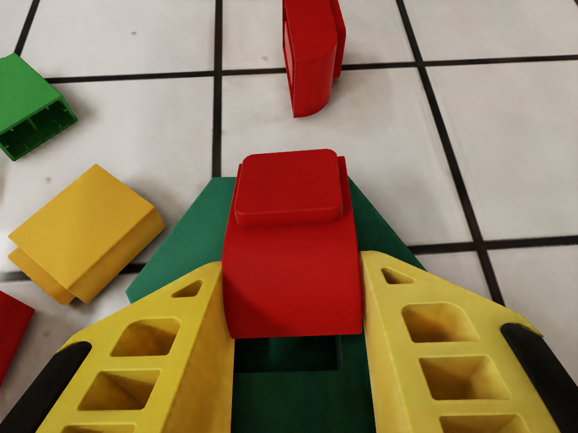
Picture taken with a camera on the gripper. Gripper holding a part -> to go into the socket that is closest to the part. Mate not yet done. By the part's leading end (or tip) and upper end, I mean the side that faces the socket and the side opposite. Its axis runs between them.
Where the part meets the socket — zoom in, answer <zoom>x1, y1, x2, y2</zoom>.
<zoom>110, 73, 470, 433</zoom>
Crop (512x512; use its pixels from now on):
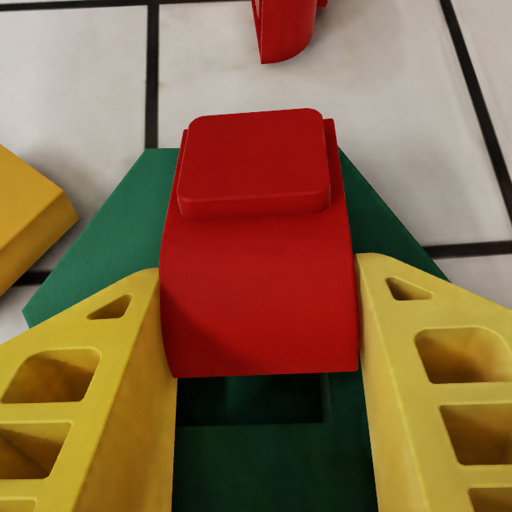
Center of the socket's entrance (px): (245, 304)
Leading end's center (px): (264, 270)
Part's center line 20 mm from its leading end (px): (254, 194)
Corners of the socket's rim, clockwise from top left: (173, 206), (313, 203), (332, 422), (163, 427)
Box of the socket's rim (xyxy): [163, 203, 332, 427]
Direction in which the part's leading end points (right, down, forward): [0.10, 0.75, 0.65]
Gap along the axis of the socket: 11.3 mm
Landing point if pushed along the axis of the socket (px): (263, 290)
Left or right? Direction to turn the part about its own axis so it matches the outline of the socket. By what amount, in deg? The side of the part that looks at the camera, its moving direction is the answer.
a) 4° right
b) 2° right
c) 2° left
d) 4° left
b
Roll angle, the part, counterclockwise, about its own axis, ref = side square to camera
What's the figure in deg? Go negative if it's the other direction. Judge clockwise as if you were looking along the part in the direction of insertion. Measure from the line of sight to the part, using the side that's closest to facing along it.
-6
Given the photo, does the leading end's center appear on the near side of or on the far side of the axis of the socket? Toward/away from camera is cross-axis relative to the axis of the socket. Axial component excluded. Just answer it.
Far side
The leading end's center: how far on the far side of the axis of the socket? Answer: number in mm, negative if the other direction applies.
3.3
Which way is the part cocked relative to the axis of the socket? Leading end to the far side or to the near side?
Near side
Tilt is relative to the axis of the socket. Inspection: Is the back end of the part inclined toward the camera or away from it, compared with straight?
The back end is inclined 20° away from the camera.
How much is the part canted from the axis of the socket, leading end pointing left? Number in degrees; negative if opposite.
-7
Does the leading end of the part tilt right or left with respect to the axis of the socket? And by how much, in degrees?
Right, 7°
